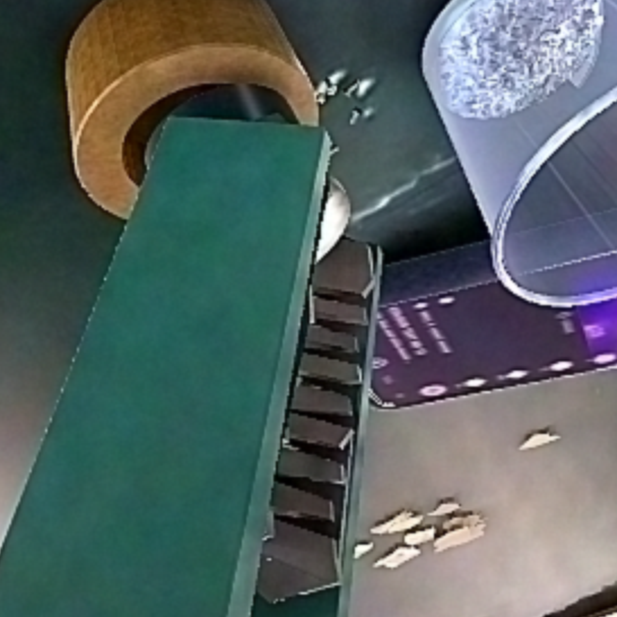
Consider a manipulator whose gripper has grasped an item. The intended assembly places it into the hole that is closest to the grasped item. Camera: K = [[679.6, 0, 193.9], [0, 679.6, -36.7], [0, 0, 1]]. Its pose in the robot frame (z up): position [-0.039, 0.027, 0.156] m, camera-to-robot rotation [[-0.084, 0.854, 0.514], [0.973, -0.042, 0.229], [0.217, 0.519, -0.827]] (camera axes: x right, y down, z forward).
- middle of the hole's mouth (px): [201, 144]
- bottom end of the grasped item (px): [219, 136]
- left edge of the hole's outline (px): [124, 170]
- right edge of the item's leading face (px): [290, 108]
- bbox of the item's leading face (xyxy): [144, 80, 290, 187]
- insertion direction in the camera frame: [-0.22, -0.52, 0.83]
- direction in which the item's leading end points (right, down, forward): [-0.29, -0.57, 0.77]
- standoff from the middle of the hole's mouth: 2 mm
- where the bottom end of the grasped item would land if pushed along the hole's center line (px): [216, 127]
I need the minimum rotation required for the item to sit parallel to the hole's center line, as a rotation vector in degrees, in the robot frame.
[5, -4, 0]
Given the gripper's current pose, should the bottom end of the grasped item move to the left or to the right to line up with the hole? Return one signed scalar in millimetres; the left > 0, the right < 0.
4
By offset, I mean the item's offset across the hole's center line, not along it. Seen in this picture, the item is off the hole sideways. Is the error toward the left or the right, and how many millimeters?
Toward the right, 4 mm
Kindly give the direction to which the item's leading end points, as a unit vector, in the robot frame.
[-0.06, -0.08, -0.99]
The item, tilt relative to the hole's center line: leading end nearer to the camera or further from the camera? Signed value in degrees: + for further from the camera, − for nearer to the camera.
-4.9
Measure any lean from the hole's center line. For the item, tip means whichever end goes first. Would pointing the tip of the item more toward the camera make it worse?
Yes
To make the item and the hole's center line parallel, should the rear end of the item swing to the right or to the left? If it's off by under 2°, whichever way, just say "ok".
left
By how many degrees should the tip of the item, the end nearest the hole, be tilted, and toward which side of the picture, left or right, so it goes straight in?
3.4° to the right
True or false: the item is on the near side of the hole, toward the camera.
True
